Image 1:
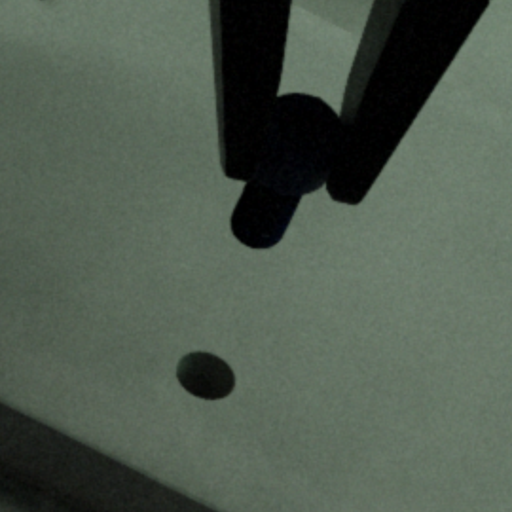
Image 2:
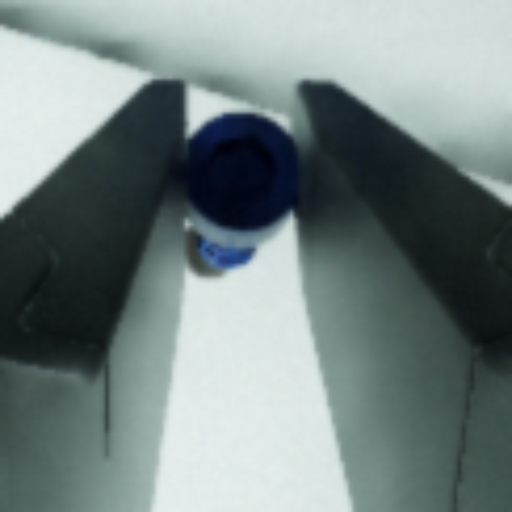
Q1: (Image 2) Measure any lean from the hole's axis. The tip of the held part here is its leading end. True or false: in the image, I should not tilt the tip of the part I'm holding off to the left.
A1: True
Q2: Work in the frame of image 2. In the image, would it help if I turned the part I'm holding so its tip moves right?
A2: Yes
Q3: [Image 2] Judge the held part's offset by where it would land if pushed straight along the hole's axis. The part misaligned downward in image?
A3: No
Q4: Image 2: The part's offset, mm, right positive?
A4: 2.3 mm
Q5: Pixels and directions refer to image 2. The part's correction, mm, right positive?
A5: -2.3 mm
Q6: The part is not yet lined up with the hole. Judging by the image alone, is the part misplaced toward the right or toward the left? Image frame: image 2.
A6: Toward the right
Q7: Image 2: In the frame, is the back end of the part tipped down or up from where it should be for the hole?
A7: up
